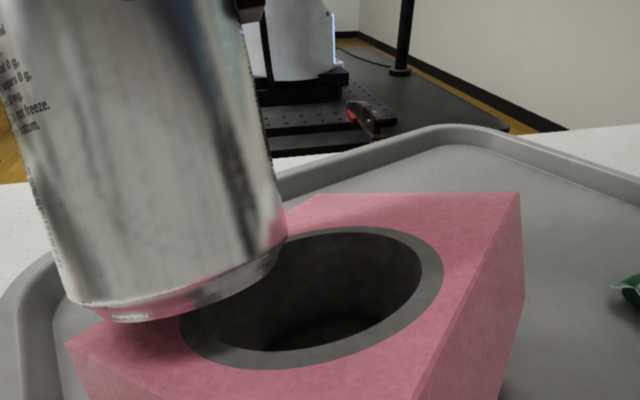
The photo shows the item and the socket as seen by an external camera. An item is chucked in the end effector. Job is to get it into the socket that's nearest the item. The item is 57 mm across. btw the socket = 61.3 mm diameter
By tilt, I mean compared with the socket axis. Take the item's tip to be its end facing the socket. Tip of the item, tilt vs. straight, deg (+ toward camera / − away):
7°
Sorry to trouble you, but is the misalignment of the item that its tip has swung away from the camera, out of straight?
No
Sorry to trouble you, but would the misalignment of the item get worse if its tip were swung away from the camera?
No
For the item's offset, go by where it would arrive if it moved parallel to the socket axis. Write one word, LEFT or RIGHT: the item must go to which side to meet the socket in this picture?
RIGHT
